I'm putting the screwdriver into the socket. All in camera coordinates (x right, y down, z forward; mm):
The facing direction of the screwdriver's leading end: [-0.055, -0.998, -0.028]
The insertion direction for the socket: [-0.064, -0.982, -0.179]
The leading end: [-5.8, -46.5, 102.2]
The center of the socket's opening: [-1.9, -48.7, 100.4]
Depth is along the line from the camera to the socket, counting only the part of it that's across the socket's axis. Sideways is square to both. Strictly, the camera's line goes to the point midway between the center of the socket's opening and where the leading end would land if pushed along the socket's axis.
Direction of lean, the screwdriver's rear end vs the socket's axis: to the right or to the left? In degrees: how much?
Left, 1 deg

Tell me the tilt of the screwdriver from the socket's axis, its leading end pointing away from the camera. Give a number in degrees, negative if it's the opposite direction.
9

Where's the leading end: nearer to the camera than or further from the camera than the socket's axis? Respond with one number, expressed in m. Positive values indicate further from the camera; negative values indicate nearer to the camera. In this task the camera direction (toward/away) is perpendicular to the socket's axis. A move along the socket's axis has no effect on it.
0.0015

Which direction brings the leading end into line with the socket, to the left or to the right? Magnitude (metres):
Right, 0.0040 m
